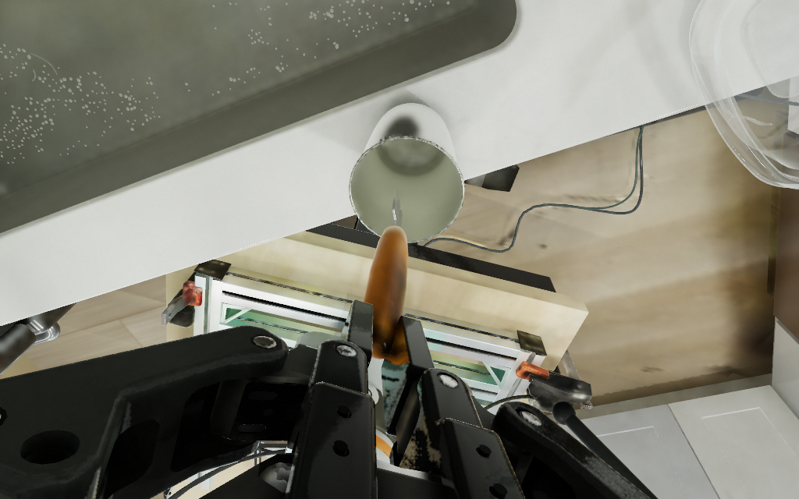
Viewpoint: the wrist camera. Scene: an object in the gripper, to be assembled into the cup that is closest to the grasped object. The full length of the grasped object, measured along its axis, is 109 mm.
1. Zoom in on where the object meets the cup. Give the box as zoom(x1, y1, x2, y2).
zoom(320, 70, 530, 280)
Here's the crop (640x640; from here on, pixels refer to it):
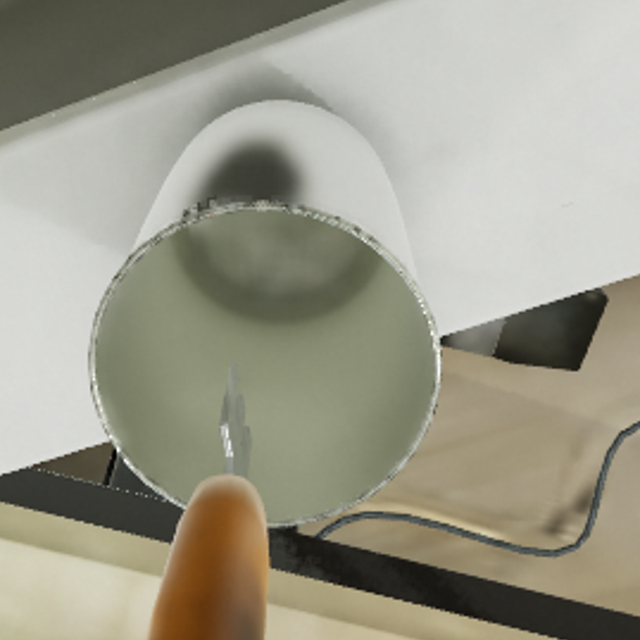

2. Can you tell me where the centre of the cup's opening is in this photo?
(263, 376)

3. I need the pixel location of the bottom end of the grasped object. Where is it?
(241, 402)

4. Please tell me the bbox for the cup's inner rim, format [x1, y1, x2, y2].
[95, 212, 433, 521]

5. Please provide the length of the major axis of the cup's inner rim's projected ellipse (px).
338

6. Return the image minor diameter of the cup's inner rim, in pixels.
309

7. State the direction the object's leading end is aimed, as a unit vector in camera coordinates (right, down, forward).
[0.07, -0.51, 0.85]

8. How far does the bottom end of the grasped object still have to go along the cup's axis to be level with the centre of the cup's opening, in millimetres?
22.2 mm

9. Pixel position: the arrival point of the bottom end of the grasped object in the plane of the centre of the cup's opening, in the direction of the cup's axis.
(247, 350)

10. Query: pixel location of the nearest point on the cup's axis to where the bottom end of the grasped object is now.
(258, 430)

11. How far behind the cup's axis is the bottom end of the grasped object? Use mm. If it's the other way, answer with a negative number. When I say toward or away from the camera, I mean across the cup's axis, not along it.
-5.0

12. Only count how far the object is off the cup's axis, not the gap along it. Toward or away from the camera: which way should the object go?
Away from the camera

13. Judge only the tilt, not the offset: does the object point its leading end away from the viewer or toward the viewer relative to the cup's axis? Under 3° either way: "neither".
neither
